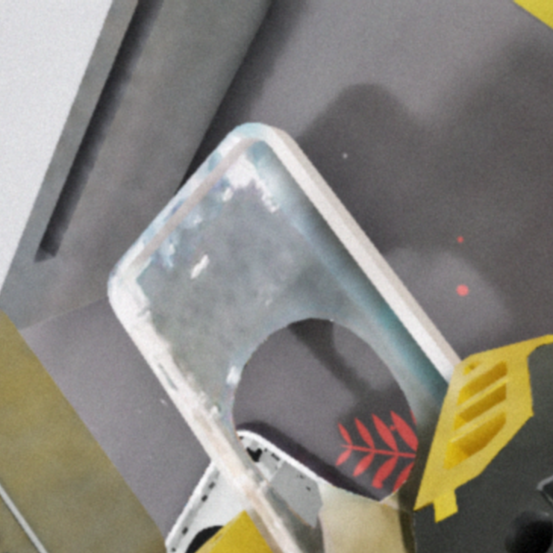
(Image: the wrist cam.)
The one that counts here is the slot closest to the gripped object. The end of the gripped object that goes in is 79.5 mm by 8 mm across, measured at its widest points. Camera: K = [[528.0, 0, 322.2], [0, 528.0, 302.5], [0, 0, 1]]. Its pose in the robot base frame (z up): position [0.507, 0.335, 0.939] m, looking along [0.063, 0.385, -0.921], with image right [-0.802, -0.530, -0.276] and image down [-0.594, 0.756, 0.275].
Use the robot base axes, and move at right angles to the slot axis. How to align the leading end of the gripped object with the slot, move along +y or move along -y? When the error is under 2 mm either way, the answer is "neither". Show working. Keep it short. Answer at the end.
Move toward the bottom of the picture ≈ -0.4 mm, along [0.00, 0.92, 0.40]
Move to the far side ≈ -18.9 mm, along [0.00, 0.40, -0.92]
y: -0.4 × 0.92 + -18.9 × 0.4 = -7.9 mm
=> -y
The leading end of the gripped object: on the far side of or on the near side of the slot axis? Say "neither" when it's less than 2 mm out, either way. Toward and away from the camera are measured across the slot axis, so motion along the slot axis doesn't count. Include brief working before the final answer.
Leading end at [176, 205], slot at [93, 141]
Gap along the axis ≈ 20.7 mm
Pushed straight in, it lands at [122, 164]
Its miss has a component of 37.2 px to the far side
Scale that way ≈ 1.97 px/mm
Offset = 37.2 / 1.97 = 18.9 mm
=> far side
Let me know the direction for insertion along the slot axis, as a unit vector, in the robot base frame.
[1.00, 0.00, 0.00]
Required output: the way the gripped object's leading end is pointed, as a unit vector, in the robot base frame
[0.95, -0.24, -0.18]
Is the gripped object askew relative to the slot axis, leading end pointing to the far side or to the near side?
far side
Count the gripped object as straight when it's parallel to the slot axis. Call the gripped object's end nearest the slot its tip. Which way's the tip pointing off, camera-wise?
Away from the camera.
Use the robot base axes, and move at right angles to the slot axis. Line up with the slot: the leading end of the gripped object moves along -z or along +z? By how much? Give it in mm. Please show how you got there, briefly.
Move toward the bottom of the picture ≈ -0.4 mm, along [0.00, 0.92, 0.40]
Move to the far side ≈ -18.9 mm, along [0.00, 0.40, -0.92]
z: -0.4 × 0.4 + -18.9 × -0.92 = 17.2 mm
=> +z, 17.2 mm
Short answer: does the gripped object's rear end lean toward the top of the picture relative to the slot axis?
no
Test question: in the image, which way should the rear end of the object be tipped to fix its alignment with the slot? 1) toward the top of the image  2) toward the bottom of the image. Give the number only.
1
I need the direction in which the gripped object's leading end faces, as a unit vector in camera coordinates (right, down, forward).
[-0.58, -0.80, 0.14]
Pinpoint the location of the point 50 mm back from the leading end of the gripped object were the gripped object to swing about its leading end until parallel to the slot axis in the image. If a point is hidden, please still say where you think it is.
[310, 304]
